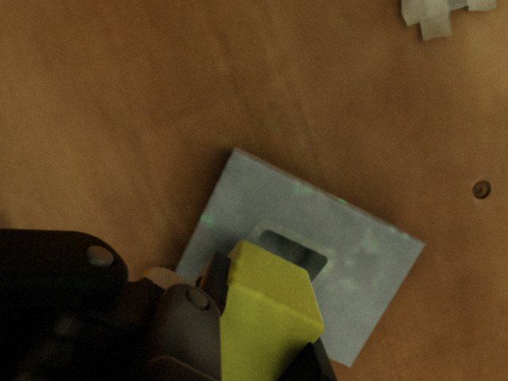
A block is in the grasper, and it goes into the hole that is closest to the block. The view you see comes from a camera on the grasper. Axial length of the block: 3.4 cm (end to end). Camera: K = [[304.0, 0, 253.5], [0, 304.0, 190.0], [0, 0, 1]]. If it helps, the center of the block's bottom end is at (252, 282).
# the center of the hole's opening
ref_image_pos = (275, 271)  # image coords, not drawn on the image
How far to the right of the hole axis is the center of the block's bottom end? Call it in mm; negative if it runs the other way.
-9.5

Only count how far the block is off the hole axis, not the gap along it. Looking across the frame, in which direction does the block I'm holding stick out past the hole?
To the left.

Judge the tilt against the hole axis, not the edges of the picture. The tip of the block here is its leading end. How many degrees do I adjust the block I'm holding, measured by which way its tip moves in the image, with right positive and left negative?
-3°

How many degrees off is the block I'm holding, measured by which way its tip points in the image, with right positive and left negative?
3°
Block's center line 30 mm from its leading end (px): (248, 332)
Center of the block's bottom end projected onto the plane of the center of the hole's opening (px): (252, 271)
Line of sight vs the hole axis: 25°
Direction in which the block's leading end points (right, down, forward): [0.04, -0.17, 0.99]
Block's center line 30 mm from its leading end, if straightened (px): (254, 333)

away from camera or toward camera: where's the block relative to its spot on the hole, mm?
toward camera, 1.2 mm

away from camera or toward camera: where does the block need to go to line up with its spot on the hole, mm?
away from camera, 1.2 mm
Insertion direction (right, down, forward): [-0.02, -0.17, 0.99]
